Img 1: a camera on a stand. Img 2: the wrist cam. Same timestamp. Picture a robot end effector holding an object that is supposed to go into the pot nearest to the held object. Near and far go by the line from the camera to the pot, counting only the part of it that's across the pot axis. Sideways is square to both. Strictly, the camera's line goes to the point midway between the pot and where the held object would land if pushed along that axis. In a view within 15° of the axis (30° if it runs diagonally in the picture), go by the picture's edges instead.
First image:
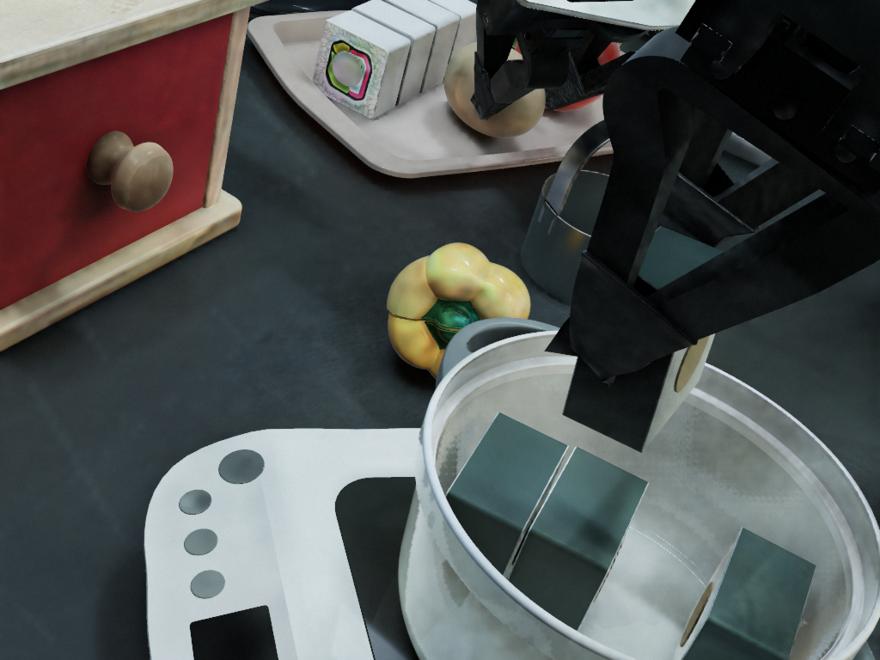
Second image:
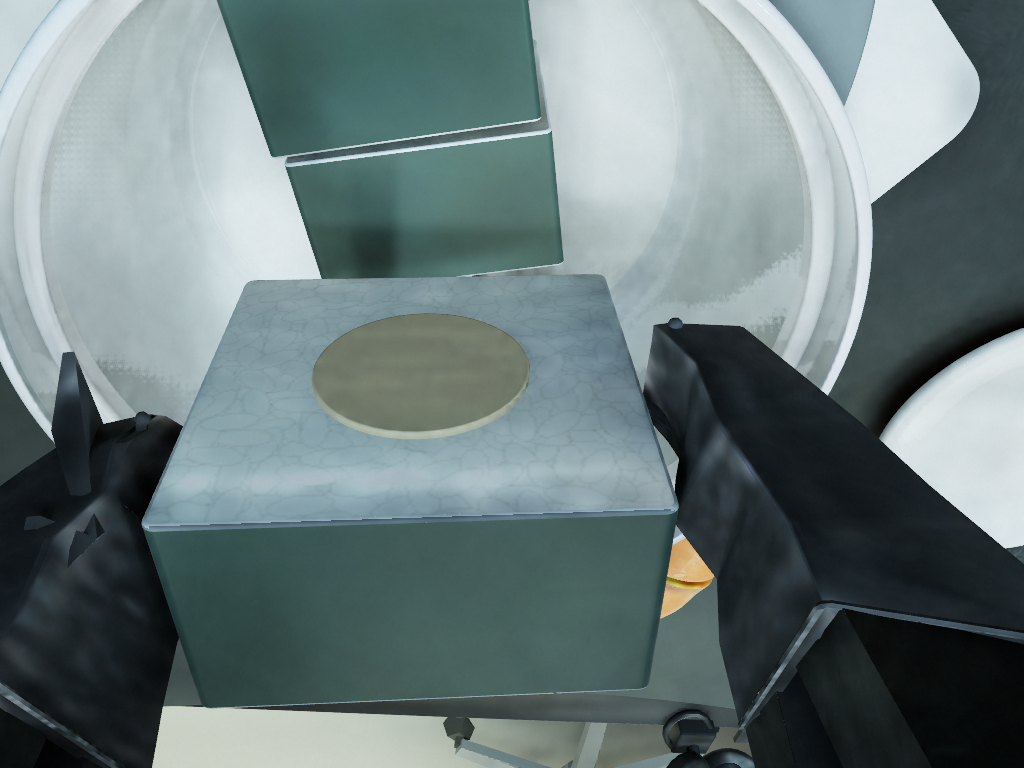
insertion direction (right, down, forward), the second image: [-0.05, -0.65, 0.76]
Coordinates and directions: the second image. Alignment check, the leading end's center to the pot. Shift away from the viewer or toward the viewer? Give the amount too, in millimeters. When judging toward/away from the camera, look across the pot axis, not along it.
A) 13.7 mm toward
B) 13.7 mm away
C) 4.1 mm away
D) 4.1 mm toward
B
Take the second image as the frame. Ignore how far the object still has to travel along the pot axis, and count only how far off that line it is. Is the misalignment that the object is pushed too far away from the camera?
No
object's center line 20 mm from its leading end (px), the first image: x=653, y=329
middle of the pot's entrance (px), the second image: x=440, y=350
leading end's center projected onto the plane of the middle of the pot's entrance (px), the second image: x=435, y=265
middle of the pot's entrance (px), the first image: x=656, y=484
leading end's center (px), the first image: x=632, y=398
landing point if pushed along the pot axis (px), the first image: x=607, y=454
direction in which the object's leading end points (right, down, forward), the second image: [-0.06, -0.57, 0.82]
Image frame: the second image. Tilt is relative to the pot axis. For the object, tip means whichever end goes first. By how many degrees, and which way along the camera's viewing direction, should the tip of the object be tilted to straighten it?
6° toward the camera
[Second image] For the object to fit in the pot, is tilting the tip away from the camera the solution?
No
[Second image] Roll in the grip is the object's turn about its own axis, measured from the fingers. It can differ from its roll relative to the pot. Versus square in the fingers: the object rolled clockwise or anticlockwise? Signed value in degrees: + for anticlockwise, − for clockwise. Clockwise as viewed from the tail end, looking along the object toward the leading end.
-4
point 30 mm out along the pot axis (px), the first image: x=701, y=392
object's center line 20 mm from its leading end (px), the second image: x=427, y=478
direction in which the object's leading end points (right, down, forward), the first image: [-0.16, 0.82, 0.55]
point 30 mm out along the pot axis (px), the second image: x=434, y=519
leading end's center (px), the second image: x=431, y=358
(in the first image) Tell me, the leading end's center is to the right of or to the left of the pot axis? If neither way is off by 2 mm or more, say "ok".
left
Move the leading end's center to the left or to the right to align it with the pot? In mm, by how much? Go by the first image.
13.6 mm right
